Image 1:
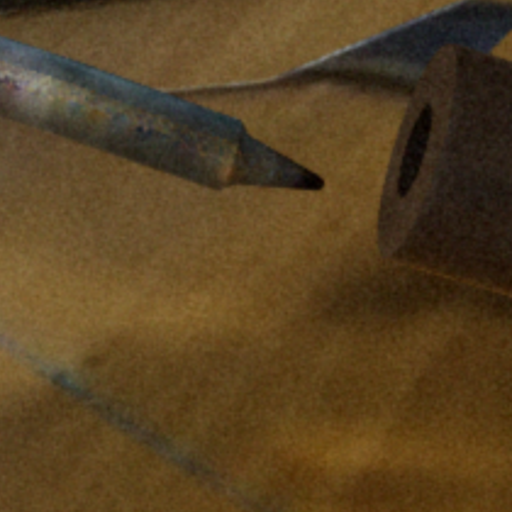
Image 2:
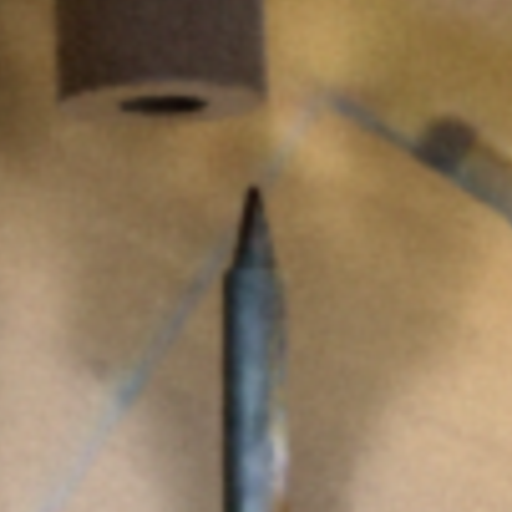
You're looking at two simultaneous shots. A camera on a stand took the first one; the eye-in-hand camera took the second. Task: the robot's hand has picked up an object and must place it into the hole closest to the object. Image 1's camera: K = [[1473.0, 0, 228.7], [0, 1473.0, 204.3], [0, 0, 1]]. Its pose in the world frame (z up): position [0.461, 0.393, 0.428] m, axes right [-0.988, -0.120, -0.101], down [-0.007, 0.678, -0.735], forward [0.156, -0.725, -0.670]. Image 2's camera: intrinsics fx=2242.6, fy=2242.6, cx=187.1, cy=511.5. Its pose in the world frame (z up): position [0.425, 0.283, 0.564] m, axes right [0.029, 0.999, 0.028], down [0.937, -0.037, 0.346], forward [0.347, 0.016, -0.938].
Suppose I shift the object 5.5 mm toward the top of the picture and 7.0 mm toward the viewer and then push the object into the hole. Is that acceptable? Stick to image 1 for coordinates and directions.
No. That move goes the wrong way. Move the object 5.5 mm toward the top of the picture and 7.0 mm away from the viewer. Then slide it straight in.
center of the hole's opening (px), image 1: (414, 150)
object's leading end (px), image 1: (324, 185)
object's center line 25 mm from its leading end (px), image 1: (58, 107)
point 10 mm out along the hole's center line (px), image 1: (315, 121)
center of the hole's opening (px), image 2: (162, 105)
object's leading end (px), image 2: (252, 185)
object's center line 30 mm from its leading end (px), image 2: (264, 479)
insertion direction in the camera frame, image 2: [-0.04, -1.00, 0.02]
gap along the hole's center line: 8.6 mm
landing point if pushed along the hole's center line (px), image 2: (249, 101)
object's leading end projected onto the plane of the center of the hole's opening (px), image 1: (413, 211)

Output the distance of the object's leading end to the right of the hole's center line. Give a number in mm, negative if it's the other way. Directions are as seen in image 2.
8.9

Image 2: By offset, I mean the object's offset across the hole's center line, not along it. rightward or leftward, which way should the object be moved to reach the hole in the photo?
leftward
